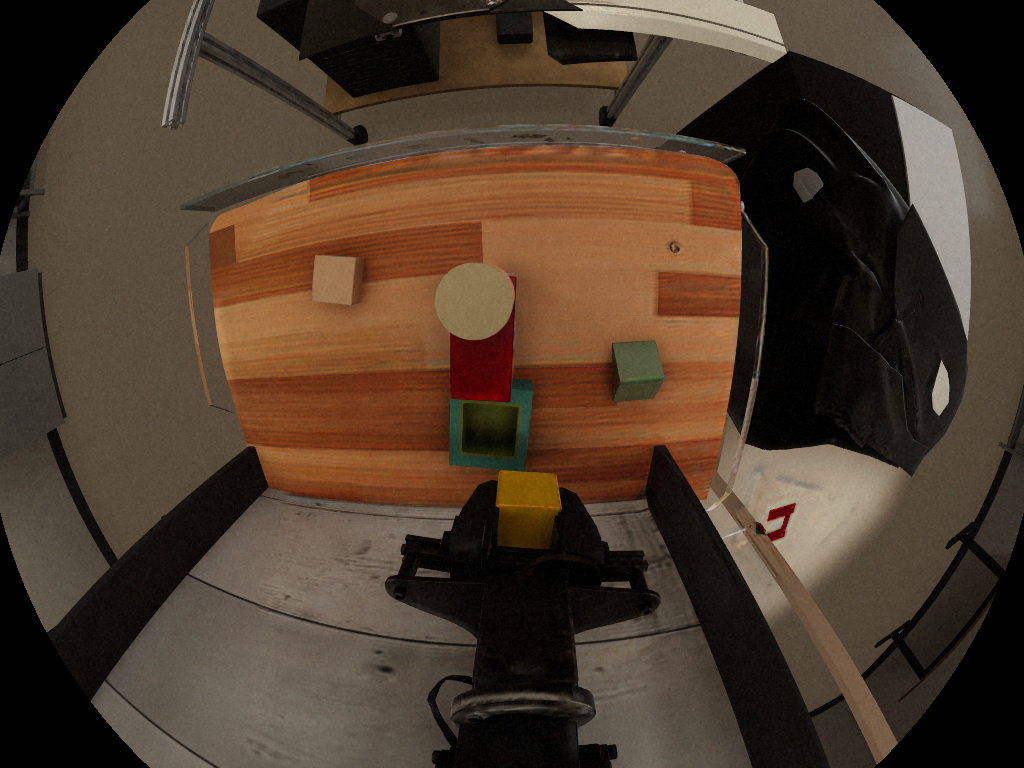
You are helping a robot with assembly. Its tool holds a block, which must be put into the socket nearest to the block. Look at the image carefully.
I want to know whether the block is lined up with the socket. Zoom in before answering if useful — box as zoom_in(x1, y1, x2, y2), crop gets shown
zoom_in(430, 340, 620, 530)
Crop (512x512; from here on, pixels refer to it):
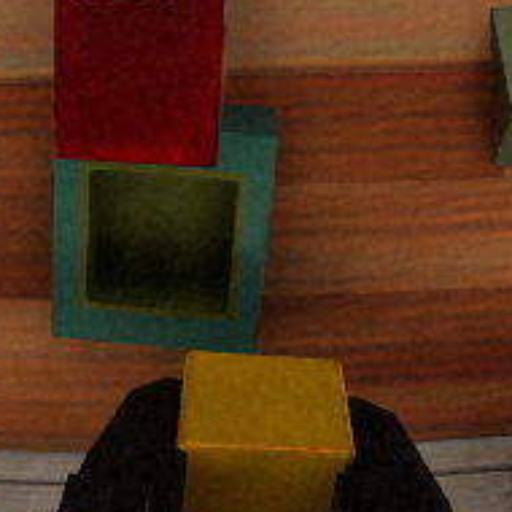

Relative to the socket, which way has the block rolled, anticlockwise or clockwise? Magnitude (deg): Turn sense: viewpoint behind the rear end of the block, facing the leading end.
1° anticlockwise

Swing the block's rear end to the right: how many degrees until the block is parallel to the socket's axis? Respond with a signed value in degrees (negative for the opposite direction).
0

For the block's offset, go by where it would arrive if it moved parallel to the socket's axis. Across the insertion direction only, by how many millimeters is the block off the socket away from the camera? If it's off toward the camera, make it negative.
+14 mm

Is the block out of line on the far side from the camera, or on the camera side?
On the far side from the camera, 14 mm.

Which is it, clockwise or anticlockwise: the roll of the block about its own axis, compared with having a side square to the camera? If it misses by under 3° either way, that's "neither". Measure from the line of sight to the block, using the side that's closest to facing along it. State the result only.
Clockwise

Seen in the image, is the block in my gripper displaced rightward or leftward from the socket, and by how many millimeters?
Rightward, 23 mm

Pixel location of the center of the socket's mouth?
[160, 243]

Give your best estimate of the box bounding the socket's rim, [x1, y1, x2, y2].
[86, 168, 239, 314]

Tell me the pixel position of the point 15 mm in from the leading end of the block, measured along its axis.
[258, 465]

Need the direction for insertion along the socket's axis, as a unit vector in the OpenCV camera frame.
[0.02, -0.31, 0.95]

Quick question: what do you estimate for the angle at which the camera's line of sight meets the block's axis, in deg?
36

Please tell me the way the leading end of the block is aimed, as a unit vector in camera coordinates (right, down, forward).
[0.02, -0.32, 0.95]

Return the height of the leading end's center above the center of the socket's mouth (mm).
45

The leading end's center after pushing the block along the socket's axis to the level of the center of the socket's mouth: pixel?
[256, 304]

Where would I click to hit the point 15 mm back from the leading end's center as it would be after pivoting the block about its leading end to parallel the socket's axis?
[258, 464]
